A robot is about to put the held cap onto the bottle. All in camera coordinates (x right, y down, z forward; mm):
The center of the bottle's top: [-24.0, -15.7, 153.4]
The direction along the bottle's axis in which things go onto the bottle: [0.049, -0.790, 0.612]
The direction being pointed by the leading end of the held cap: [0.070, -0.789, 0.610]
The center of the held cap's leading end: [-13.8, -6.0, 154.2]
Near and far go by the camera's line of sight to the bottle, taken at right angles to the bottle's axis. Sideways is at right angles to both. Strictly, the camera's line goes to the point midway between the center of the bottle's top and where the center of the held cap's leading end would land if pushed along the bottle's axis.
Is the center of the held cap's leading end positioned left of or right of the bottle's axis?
Right

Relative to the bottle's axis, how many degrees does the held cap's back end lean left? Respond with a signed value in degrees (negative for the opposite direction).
+1

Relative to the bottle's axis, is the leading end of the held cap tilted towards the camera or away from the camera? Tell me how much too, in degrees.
0°

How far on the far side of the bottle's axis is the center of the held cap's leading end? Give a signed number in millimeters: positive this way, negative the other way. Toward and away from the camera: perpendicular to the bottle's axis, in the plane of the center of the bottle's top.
+4
